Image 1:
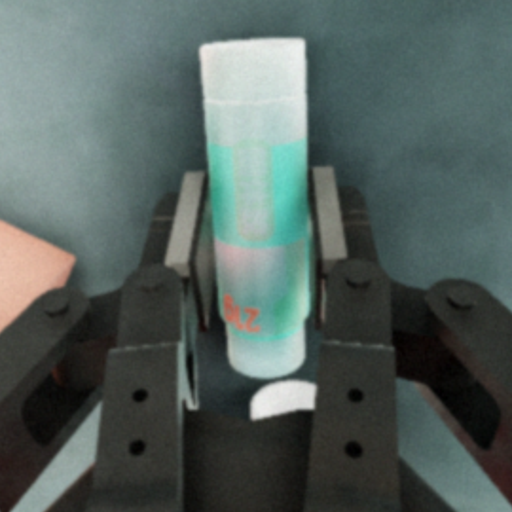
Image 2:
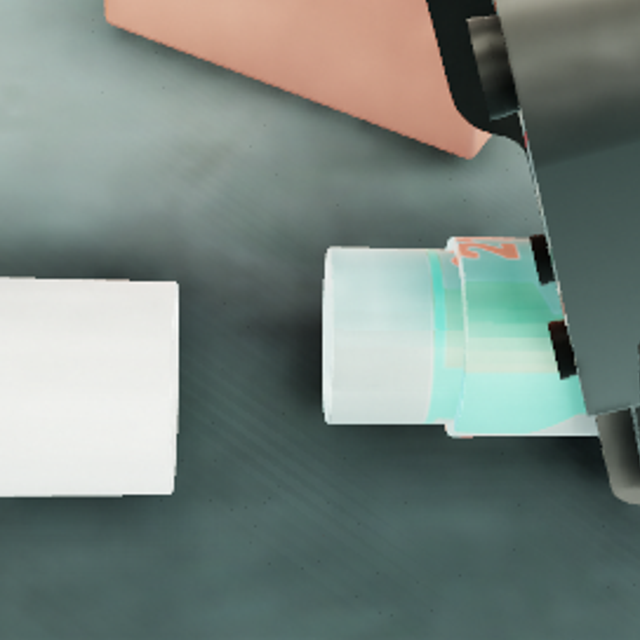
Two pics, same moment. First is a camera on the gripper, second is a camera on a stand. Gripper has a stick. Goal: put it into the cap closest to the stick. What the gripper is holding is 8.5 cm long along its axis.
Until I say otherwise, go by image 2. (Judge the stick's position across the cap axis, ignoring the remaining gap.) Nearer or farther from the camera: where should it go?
nearer

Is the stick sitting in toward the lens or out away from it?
out

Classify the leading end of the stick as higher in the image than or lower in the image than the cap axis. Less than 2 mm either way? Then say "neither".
Higher

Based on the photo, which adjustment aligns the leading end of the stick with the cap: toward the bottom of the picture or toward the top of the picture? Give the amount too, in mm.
Down, 6 mm

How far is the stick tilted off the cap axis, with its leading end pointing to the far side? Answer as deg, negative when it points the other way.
2

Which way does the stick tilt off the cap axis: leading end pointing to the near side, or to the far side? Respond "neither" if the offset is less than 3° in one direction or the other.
neither
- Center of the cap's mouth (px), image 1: [291, 403]
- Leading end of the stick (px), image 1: [266, 356]
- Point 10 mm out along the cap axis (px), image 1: [290, 374]
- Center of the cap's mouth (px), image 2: [174, 387]
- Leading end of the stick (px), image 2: [326, 335]
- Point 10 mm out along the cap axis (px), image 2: [262, 388]
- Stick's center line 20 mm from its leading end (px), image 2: [490, 336]
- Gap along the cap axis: 18 mm
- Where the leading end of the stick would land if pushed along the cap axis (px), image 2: [176, 332]
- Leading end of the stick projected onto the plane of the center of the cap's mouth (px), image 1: [269, 409]

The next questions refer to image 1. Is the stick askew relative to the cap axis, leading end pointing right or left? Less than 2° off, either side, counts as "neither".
neither
